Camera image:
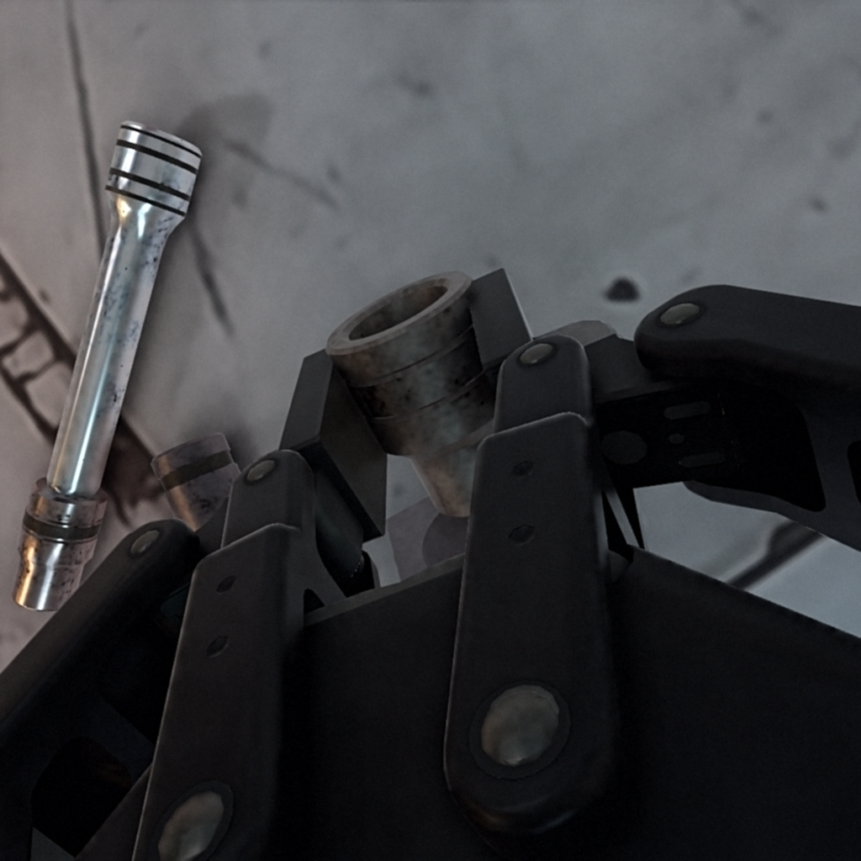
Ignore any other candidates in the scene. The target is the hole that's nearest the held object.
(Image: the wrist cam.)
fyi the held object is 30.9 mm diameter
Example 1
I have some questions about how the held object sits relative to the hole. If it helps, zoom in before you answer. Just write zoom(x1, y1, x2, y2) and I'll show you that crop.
zoom(260, 220, 700, 660)
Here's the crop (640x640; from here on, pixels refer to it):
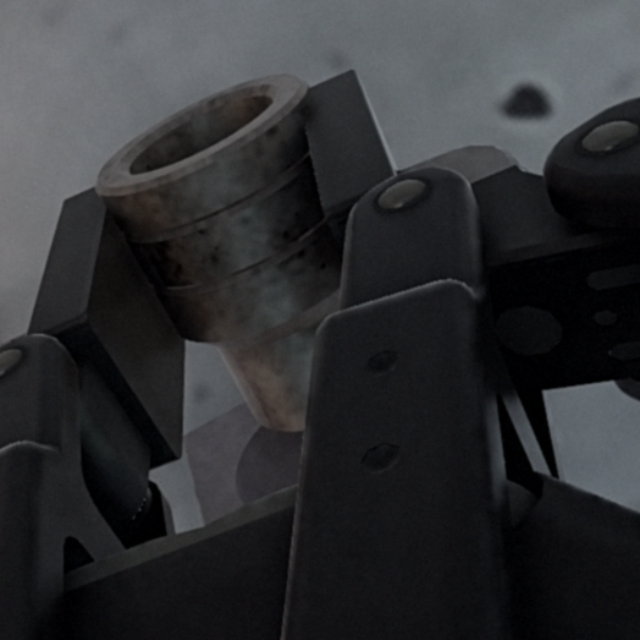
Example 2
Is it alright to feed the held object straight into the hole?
No. Swing the held object's tail end 2 degrees to the left and 4 degrees nearer to the camera, pivoting on its leading end. Shift the held object 4.4 mm to the left and 2.9 mm further from the camera. Then push it straight in.
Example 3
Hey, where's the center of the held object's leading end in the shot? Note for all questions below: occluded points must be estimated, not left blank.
(325,383)
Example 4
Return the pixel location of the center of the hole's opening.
(327,444)
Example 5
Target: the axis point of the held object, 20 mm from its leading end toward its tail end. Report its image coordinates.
(268,271)
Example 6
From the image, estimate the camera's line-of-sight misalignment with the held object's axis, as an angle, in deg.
61
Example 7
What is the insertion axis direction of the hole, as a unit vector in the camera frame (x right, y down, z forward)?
[0.44, 0.77, 0.46]
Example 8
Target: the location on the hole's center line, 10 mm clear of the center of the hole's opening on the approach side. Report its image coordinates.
(299,397)
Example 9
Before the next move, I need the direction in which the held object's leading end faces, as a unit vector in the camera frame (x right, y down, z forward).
[0.43, 0.81, 0.40]
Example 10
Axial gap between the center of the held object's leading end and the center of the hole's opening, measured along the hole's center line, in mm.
11.9 mm
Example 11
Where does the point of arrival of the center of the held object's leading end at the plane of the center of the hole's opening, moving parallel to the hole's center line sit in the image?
(357,440)
